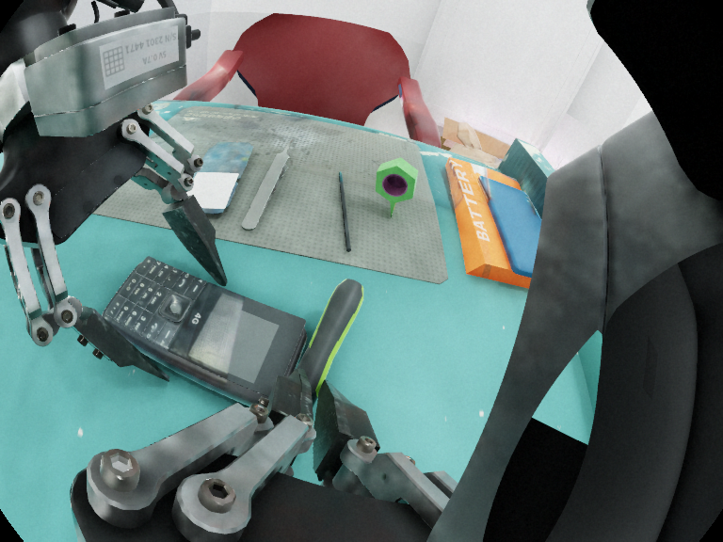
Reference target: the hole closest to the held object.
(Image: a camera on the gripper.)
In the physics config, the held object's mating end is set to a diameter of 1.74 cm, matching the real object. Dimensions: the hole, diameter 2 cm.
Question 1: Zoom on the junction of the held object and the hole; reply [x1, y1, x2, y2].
[210, 90, 530, 410]
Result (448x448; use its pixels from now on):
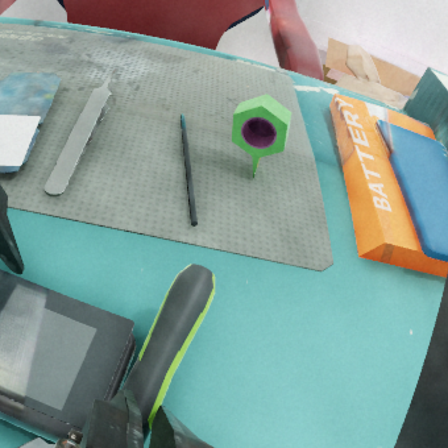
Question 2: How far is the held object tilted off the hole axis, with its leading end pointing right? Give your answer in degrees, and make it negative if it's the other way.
2.5
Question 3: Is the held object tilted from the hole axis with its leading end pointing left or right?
right
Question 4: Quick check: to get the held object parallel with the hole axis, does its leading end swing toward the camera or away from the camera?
away
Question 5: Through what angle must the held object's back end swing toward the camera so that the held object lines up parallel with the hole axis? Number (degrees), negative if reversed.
14.8
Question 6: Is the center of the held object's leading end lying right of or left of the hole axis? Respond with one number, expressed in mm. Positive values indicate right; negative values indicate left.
0.6
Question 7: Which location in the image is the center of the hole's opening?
(258, 133)
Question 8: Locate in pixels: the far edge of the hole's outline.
(253, 145)
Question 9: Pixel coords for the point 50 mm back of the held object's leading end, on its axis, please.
(149, 381)
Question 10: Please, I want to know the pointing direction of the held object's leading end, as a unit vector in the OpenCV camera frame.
[0.38, -0.80, 0.45]
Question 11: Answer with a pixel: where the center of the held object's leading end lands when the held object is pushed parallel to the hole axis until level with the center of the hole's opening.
(259, 134)
